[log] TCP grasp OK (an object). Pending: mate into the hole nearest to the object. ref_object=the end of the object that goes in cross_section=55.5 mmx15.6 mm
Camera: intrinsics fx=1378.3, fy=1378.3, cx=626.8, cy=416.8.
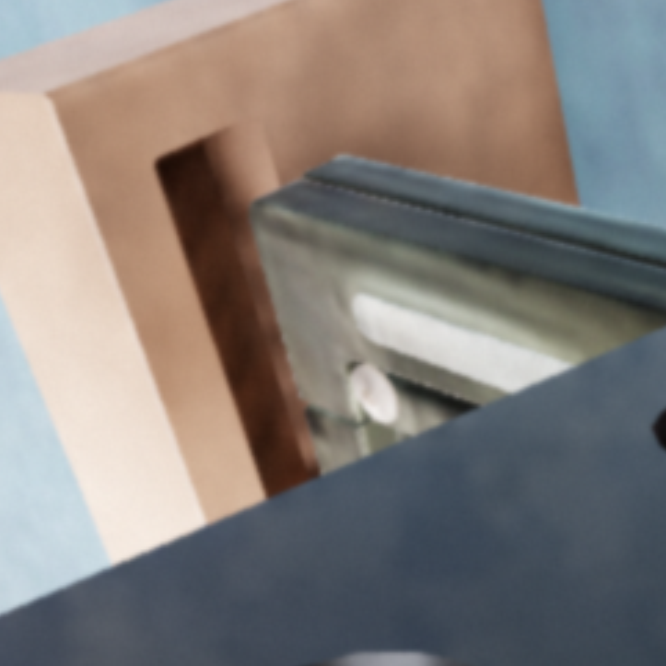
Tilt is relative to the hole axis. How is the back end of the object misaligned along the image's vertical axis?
Tilted down

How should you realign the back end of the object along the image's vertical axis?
Tilt it up

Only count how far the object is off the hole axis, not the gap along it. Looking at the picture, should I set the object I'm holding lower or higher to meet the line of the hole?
higher

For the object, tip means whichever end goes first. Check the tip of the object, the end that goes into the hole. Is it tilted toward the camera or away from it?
Away from it

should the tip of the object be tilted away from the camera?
no

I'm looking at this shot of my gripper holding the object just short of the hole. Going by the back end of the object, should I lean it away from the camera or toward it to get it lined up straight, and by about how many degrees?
Away from the camera, 4°

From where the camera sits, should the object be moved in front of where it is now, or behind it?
in front

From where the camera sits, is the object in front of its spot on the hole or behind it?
behind
